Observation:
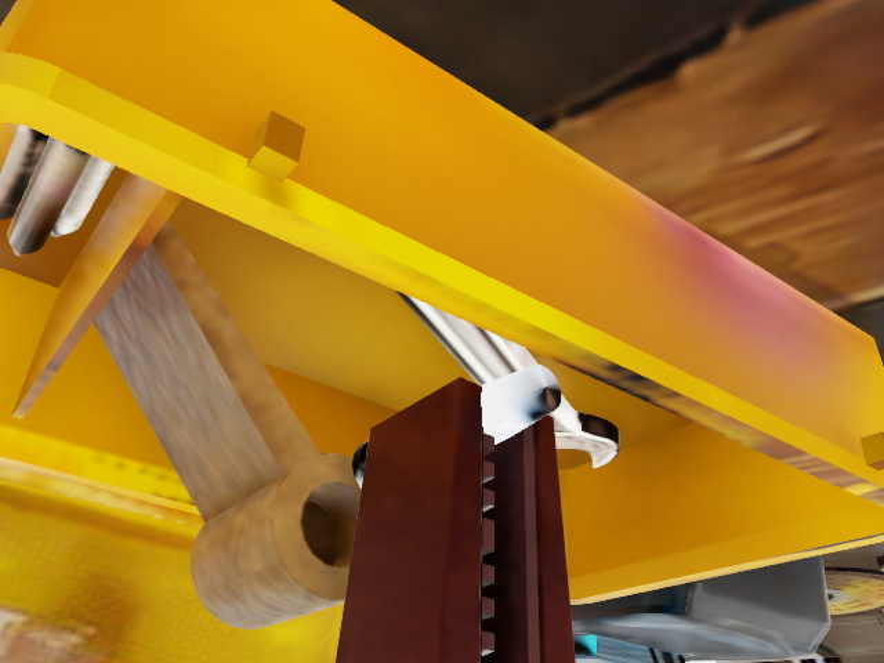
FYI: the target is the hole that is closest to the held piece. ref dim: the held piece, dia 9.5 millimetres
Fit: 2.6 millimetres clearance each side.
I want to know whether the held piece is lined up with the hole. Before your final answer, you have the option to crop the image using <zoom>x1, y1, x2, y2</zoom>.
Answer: <zoom>220, 330, 540, 650</zoom>
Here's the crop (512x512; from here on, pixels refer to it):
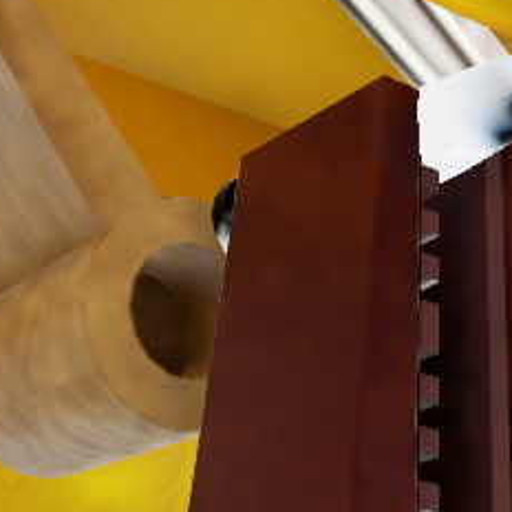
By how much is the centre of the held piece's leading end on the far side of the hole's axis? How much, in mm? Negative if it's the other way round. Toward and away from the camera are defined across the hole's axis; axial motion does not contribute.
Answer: 3
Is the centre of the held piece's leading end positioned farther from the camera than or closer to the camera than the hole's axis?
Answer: Farther
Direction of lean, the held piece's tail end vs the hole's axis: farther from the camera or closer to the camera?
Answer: Farther
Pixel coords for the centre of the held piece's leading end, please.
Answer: (251, 221)
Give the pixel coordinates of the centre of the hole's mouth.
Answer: (192, 309)
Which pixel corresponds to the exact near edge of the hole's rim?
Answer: (135, 337)
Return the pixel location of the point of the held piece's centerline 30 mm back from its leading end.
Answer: (448, 125)
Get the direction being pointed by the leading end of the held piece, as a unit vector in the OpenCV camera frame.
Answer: [-0.63, 0.39, 0.67]
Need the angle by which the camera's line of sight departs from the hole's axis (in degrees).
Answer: 32°
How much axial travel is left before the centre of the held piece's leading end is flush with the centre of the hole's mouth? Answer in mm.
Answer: 12 mm
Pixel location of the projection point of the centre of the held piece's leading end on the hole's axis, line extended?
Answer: (249, 283)
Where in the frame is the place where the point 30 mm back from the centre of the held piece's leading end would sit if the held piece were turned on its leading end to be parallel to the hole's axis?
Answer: (433, 128)
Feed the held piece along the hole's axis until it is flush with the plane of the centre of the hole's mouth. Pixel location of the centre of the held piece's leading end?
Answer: (194, 251)
